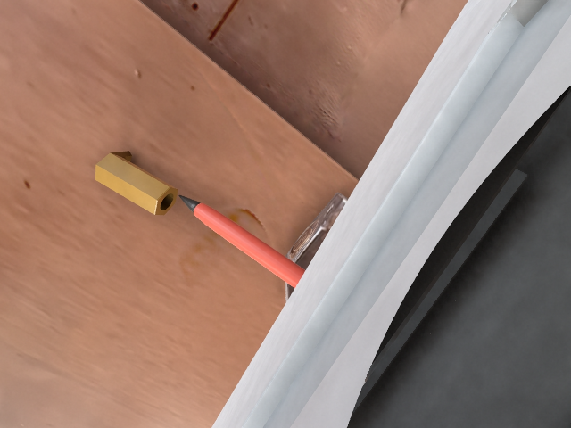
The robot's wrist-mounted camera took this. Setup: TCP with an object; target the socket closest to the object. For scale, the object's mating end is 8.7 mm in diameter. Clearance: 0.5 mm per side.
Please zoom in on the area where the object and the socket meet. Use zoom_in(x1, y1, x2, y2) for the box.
zoom_in(130, 150, 230, 250)
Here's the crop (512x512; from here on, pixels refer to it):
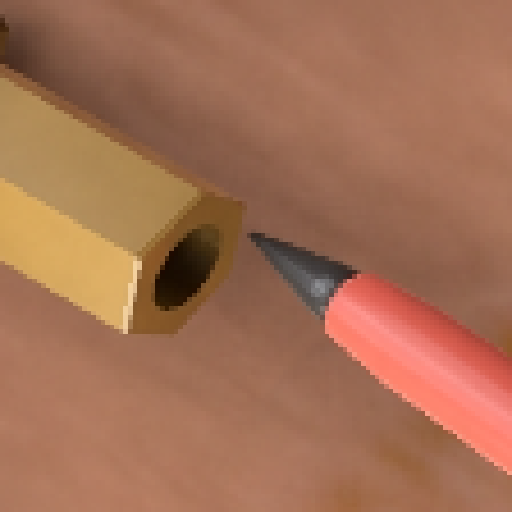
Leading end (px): x=250, y=233
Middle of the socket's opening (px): x=188, y=267
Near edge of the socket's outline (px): x=167, y=256
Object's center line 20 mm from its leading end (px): x=398, y=336
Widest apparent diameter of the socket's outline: 101 px
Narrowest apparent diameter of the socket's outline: 46 px
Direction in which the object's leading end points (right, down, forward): [-0.82, -0.51, 0.27]
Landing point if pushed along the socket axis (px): x=226, y=219
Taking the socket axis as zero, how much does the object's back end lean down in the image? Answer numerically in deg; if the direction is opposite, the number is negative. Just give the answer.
+4.3
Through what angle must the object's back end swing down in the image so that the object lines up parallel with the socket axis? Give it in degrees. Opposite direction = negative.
-4.3
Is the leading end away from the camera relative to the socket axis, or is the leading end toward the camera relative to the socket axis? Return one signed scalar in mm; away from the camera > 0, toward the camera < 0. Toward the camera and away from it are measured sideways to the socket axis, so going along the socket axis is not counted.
+1
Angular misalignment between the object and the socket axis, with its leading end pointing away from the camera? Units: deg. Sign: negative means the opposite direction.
+9.8
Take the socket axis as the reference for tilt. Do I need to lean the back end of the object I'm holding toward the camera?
No.
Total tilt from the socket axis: 10.7°
